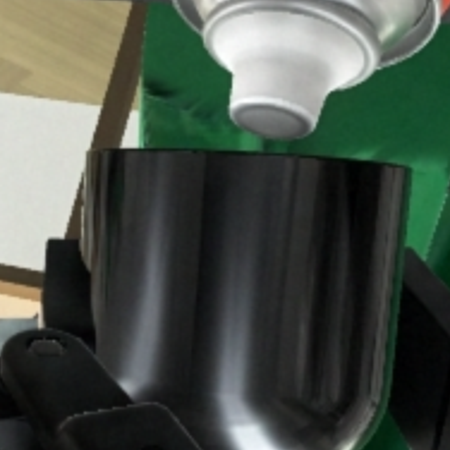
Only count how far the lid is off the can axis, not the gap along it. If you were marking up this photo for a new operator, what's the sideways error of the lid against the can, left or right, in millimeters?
Left, 3.0 mm

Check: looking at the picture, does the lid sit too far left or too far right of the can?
Too far left

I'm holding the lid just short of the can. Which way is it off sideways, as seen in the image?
Left.

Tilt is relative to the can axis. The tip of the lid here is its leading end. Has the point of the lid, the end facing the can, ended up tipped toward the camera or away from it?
Toward the camera

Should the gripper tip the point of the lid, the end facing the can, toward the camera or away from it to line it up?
Away from it

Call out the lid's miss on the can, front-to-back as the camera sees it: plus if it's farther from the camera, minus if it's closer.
-9.2 mm

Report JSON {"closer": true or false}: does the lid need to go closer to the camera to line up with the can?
{"closer": false}

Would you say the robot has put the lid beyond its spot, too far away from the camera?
No

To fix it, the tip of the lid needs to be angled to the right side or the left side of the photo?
It needs to be angled to the right side.

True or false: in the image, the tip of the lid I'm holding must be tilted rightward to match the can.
True
